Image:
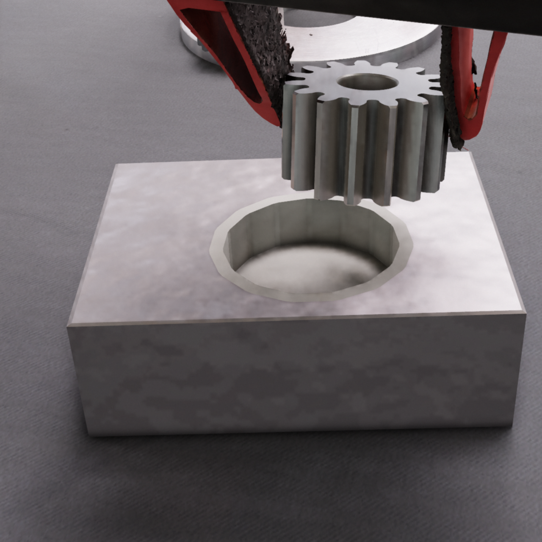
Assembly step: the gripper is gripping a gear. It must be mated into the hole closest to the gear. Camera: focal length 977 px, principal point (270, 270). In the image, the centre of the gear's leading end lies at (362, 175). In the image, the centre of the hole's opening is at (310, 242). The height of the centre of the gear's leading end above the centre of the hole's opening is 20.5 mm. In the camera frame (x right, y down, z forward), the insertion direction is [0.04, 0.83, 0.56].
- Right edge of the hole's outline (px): (399, 241)
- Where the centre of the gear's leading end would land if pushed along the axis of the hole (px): (361, 241)

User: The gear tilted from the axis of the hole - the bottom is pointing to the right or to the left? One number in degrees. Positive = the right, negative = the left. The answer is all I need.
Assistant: -3

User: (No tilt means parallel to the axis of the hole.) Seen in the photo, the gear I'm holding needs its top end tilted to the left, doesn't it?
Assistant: Yes

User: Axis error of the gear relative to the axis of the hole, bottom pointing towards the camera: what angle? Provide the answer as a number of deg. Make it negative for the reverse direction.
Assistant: +8

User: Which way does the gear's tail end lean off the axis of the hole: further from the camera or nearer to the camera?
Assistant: Further
